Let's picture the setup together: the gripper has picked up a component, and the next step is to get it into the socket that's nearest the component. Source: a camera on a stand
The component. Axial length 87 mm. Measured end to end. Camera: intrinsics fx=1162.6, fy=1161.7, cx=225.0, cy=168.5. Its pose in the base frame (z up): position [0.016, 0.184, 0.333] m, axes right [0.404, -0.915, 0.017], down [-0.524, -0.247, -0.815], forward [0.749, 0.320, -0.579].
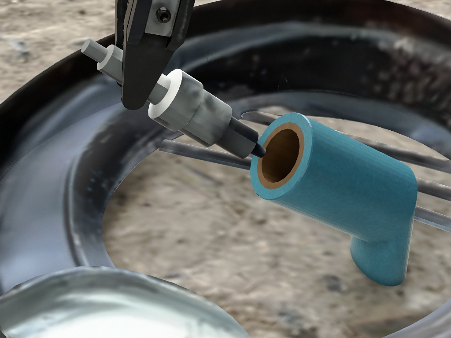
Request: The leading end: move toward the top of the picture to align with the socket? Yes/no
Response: yes
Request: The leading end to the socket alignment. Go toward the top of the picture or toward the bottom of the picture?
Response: up
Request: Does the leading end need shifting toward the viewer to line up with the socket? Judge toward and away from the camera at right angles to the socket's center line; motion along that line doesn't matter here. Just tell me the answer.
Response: yes
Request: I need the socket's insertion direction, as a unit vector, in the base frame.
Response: [0.56, -0.60, -0.57]
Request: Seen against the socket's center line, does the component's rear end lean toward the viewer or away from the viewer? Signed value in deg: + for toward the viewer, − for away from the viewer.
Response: -7
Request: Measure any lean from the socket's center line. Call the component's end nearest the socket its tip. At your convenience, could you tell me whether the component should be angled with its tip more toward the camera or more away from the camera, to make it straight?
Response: Away
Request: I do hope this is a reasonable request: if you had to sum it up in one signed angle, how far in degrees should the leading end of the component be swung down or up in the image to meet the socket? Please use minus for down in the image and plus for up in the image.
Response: +7°
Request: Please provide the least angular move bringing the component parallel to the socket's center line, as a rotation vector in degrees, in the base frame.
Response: [1, -6, 7]
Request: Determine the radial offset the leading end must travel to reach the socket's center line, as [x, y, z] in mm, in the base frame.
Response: [-0.7, -3.3, 2.7]
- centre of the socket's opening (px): (280, 155)
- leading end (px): (262, 153)
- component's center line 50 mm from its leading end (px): (164, 93)
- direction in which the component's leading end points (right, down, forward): [0.77, 0.46, 0.45]
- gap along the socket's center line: 6 mm
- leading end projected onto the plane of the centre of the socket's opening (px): (273, 158)
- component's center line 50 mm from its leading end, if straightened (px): (164, 109)
